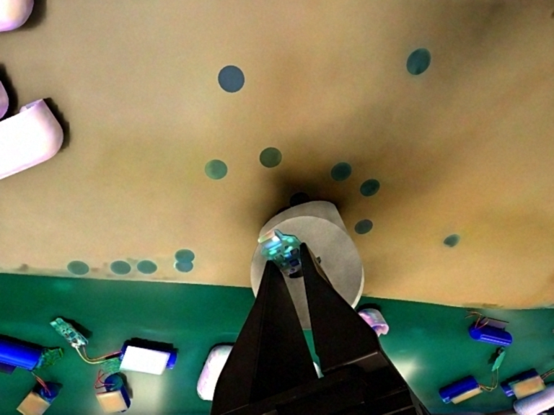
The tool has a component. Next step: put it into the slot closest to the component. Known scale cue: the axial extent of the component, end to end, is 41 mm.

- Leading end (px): (302, 268)
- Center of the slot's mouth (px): (303, 269)
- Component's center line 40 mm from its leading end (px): (267, 234)
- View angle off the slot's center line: 13.6°
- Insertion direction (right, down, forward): [0.27, 0.29, 0.92]
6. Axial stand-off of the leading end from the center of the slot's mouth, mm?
Hard to tell from nearly end-on: roughly 8 to 31 mm. A side view would settle it.
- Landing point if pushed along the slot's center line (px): (308, 272)
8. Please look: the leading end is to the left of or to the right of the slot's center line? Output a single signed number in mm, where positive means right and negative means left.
+3.3
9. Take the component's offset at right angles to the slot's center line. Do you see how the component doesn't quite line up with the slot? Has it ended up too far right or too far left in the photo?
It's ended up too far right.
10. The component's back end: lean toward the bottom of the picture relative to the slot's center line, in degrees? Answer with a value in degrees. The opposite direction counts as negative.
-17.8
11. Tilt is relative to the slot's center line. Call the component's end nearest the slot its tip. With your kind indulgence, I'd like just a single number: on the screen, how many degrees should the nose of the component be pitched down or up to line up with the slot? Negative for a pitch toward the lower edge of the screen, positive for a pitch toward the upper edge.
+17.8°
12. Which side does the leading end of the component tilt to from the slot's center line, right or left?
Right
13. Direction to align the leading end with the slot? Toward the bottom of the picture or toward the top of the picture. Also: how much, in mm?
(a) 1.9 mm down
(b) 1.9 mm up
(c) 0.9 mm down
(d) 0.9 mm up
b
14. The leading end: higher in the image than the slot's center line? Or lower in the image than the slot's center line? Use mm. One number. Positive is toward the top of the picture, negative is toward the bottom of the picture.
-1.9
